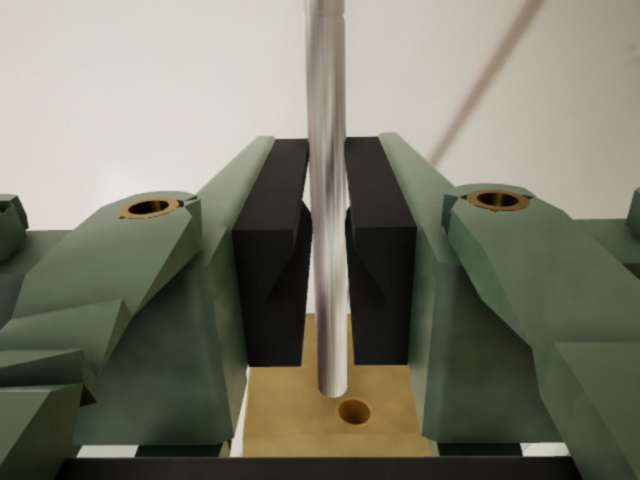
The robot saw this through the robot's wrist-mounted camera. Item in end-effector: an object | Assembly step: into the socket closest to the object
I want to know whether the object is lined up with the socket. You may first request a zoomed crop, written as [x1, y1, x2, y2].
[260, 300, 430, 470]
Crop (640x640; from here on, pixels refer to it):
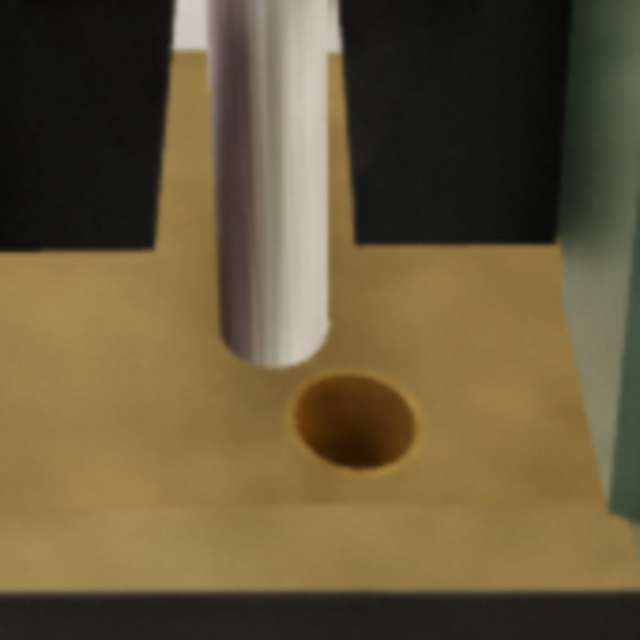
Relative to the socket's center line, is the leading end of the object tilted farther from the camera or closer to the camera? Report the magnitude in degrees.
Farther, 1°
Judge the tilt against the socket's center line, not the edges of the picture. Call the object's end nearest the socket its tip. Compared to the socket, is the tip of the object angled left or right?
Right.
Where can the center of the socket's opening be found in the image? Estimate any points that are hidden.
[355, 420]
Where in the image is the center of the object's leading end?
[273, 330]
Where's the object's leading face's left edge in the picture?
[219, 326]
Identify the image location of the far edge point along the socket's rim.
[359, 375]
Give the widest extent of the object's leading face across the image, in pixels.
109 px
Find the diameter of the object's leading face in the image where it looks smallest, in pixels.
80 px
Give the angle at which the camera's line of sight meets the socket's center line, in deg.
44°
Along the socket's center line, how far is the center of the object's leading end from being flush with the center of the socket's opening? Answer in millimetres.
7.7 mm
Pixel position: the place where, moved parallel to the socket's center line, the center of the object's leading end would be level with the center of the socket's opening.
[265, 405]
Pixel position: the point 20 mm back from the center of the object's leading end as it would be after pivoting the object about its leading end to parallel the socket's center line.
[294, 115]
